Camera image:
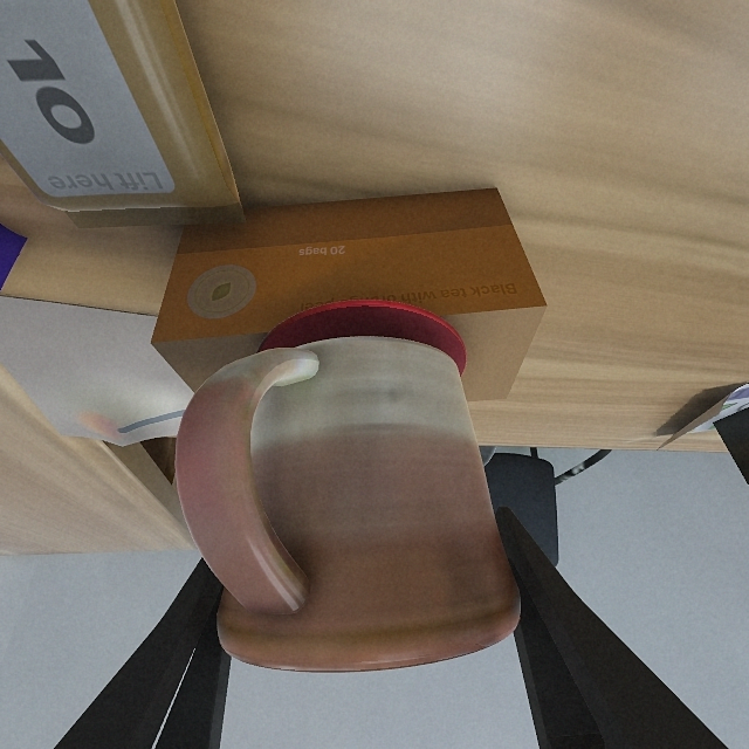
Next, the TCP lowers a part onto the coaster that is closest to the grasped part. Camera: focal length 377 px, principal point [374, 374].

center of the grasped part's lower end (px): [360, 379]
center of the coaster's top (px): [362, 376]
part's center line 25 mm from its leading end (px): [363, 442]
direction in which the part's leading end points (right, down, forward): [-0.06, -0.92, 0.39]
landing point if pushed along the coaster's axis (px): [359, 356]
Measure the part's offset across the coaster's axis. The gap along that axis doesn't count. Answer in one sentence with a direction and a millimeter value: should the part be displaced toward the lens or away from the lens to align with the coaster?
It should be displaced 14.9 mm away from the lens.
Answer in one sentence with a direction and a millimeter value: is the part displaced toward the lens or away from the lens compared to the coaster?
It is displaced 14.9 mm toward the lens.
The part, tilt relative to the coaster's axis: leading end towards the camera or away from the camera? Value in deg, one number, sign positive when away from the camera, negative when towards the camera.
-8.9
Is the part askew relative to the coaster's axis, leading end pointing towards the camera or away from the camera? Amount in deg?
8.9° towards
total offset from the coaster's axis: 14.9 mm
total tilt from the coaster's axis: 8.9°
